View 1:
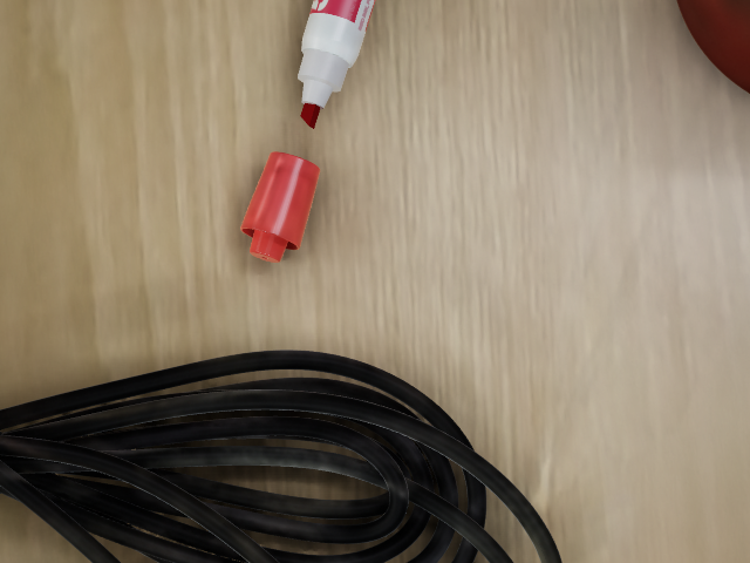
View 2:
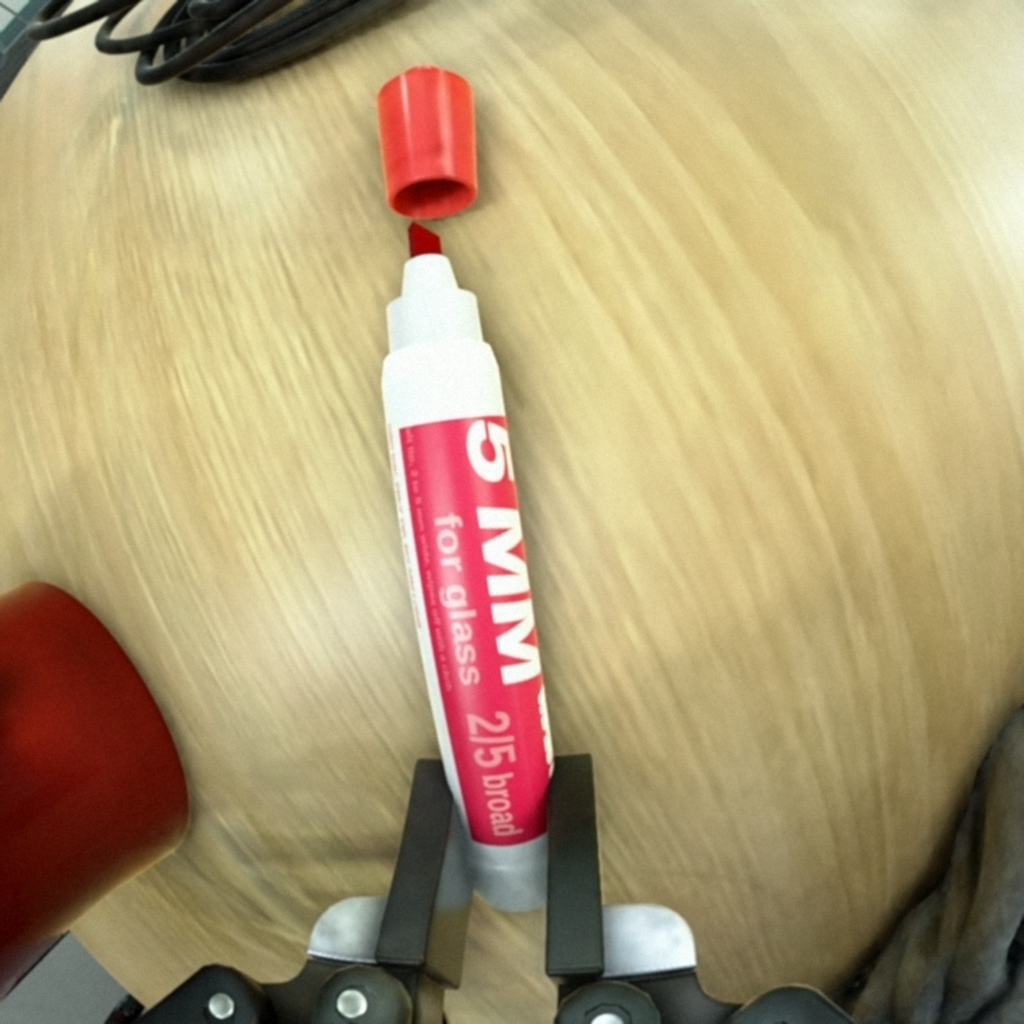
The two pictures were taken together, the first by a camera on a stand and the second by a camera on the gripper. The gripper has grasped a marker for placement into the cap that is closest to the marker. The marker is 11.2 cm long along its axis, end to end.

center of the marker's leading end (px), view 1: (308, 127)
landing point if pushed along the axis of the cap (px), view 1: (298, 156)
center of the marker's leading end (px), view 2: (417, 225)
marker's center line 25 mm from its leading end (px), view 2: (435, 384)
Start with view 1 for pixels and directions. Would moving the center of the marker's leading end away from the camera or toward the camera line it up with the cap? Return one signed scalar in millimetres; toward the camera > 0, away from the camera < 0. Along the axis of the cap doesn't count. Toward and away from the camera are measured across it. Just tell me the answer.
-8.0
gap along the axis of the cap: 8.8 mm
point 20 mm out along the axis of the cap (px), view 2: (441, 306)
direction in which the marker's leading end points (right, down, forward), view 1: [-0.28, 0.95, -0.14]
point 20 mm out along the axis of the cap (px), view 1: (317, 95)
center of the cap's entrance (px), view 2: (432, 199)
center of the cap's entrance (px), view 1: (295, 161)
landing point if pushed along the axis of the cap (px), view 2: (414, 177)
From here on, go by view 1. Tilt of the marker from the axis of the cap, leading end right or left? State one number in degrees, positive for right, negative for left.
1
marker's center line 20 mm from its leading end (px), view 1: (328, 60)
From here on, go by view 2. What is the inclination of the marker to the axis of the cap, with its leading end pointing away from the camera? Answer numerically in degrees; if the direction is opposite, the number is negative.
0
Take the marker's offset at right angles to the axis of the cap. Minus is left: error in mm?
-2.6 mm
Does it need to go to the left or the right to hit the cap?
right
